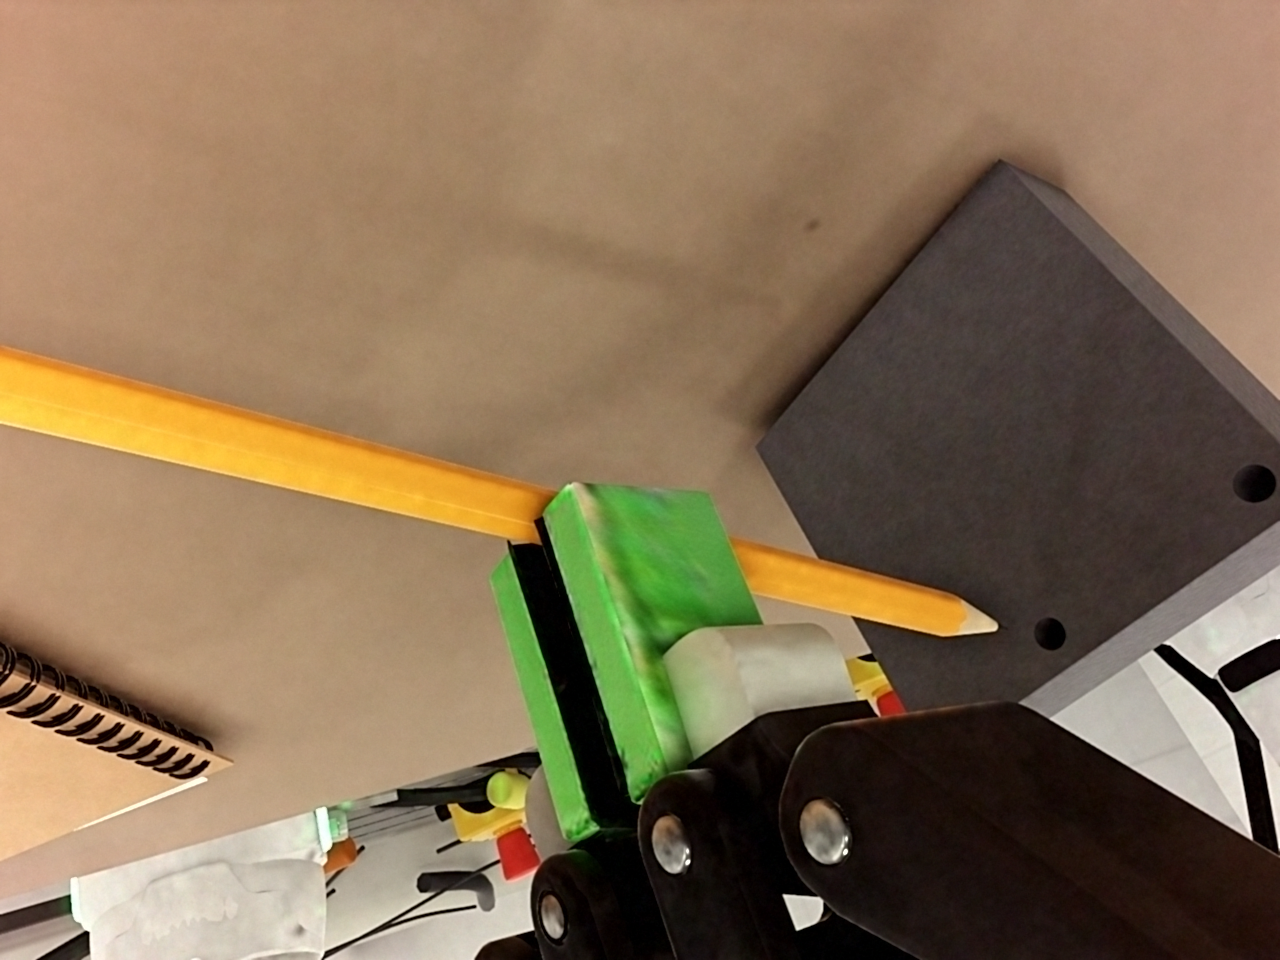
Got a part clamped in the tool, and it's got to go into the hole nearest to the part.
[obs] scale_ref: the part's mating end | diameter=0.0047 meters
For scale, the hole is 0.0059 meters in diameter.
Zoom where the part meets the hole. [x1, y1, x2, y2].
[900, 570, 1140, 810]
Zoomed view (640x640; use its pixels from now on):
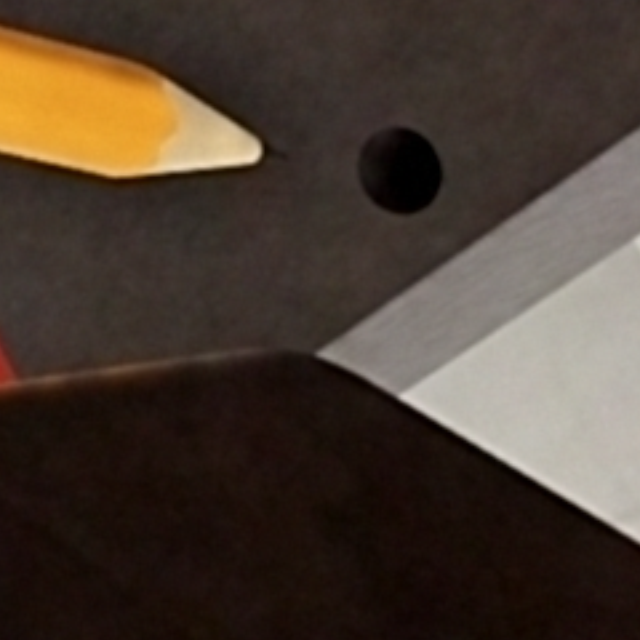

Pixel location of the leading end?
(288, 158)

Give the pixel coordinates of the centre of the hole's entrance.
(399, 170)

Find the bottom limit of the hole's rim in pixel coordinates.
(405, 215)

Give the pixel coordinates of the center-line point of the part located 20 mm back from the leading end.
(84, 109)

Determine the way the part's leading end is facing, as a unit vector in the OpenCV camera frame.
[0.84, 0.24, 0.49]

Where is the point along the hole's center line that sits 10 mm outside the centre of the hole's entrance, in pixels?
(318, 175)

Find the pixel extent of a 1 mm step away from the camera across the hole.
14.0

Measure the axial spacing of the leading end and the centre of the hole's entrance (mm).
7.3 mm

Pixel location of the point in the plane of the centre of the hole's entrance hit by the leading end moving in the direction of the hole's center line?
(346, 155)

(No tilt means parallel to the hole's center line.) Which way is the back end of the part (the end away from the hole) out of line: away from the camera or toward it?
Away from the camera

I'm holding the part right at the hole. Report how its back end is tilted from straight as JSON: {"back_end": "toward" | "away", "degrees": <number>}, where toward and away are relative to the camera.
{"back_end": "away", "degrees": 5.1}

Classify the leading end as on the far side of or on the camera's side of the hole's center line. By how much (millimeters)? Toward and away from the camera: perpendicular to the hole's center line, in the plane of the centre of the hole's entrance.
far side, 3.6 mm

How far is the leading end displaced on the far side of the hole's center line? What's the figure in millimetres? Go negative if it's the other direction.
3.6

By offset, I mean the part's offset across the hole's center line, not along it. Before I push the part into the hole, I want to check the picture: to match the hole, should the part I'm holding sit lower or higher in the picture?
lower

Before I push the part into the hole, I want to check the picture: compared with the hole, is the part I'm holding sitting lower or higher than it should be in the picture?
higher

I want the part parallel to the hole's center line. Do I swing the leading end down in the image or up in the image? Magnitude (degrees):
up, 11.1°

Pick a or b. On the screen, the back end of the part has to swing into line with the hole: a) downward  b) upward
a
